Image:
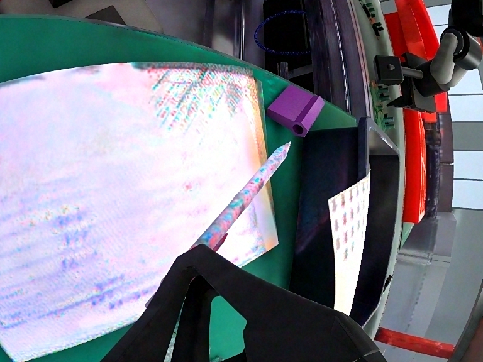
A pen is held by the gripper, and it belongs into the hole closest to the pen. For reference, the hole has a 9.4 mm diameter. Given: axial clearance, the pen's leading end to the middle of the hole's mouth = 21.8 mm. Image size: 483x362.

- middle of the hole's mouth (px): (298, 129)
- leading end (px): (290, 141)
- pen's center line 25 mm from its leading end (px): (275, 160)
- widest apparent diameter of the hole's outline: 12 px
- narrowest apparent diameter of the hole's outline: 8 px
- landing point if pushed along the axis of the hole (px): (302, 124)
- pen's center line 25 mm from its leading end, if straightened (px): (274, 165)
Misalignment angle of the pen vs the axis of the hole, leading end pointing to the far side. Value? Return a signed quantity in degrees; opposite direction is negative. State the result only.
10
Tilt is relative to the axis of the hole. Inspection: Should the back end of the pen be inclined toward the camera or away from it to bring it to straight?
The back end should be inclined 10° away from the camera.
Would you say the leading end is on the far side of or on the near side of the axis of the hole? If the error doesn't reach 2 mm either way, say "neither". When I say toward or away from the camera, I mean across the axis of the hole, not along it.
near side
